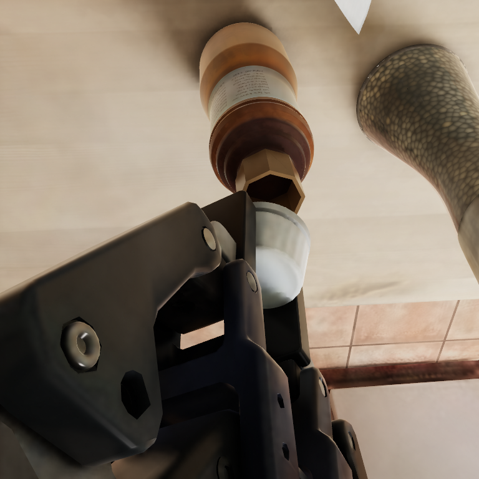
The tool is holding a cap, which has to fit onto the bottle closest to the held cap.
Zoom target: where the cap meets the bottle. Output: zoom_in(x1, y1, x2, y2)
zoom_in(160, 90, 350, 280)
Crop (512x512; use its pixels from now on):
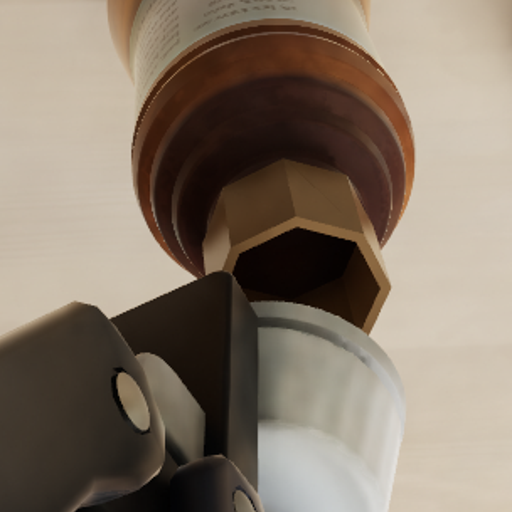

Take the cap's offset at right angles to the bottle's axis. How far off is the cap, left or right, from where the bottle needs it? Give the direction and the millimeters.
4.7 mm left

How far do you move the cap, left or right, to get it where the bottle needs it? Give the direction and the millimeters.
4.7 mm right

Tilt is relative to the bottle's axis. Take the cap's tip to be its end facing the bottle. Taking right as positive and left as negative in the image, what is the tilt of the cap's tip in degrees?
14°

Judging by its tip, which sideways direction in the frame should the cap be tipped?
Left
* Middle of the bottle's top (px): (300, 296)
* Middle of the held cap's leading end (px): (281, 399)
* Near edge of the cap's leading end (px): (261, 298)
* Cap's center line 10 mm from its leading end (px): (269, 454)
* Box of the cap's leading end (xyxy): [160, 299, 406, 486]
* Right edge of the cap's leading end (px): (405, 395)
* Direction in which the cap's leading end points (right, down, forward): [0.17, -0.65, 0.74]
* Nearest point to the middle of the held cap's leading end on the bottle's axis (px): (320, 396)
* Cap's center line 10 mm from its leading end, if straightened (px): (290, 451)
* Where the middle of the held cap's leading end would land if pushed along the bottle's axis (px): (265, 298)
